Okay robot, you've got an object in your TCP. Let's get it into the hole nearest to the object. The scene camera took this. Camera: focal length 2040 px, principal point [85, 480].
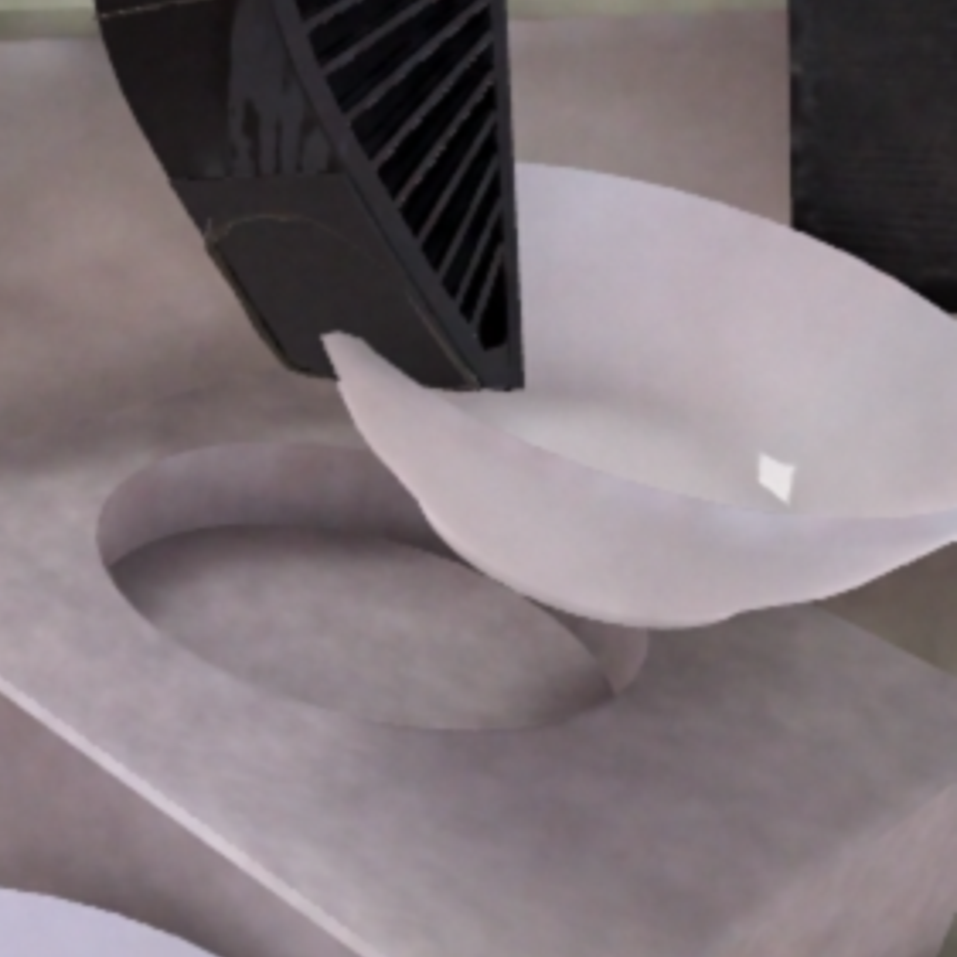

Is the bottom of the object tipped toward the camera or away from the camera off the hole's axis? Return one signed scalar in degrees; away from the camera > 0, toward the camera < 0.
4
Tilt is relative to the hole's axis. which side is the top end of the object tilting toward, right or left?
right
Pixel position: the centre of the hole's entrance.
[370, 569]
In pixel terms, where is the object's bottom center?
[587, 522]
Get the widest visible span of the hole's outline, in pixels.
565
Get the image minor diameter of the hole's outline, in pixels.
261
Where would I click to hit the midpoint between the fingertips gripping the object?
[640, 429]
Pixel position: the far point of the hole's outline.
[410, 460]
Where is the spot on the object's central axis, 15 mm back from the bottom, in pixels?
[632, 396]
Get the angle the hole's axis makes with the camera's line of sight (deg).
62
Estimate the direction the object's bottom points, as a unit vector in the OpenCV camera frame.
[-0.17, 0.84, 0.52]
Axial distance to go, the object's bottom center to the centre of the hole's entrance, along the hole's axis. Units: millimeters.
9.0 mm
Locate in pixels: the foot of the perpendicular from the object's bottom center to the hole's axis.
[388, 493]
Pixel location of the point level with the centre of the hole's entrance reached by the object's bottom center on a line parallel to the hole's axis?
[565, 598]
